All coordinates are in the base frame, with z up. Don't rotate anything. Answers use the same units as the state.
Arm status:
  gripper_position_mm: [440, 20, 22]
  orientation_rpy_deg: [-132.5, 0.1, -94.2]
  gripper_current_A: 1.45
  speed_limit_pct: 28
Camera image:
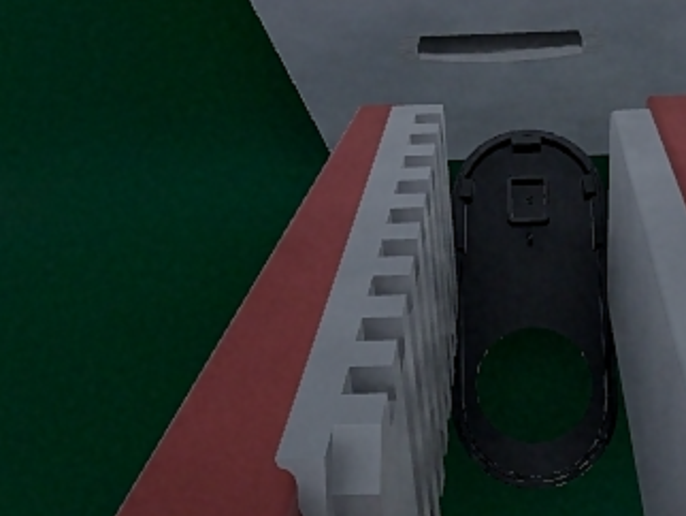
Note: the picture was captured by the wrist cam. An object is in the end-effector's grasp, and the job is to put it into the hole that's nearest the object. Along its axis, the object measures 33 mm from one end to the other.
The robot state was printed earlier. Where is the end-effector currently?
[440, 20, 22]

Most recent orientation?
[-132.5, 0.1, -94.2]
